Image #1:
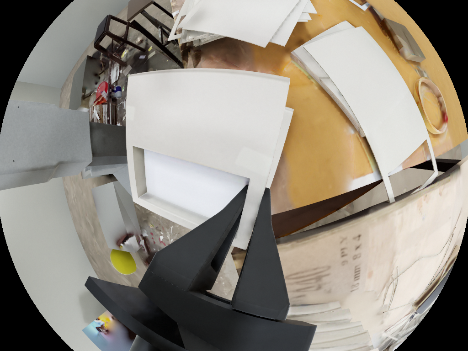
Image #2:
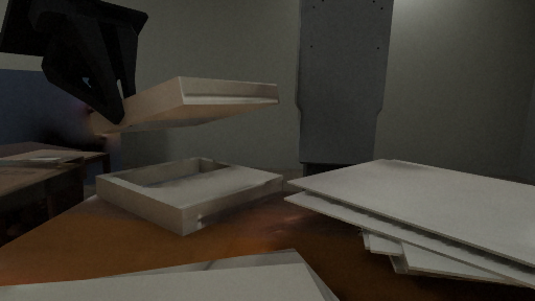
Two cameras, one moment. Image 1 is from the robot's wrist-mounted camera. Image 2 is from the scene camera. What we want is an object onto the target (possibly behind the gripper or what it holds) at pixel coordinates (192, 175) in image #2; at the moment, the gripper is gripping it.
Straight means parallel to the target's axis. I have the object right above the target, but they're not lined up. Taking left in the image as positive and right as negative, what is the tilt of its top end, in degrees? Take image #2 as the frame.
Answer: 10°
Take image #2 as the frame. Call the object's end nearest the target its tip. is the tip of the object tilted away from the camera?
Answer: no
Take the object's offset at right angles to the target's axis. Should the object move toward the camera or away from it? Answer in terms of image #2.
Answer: toward
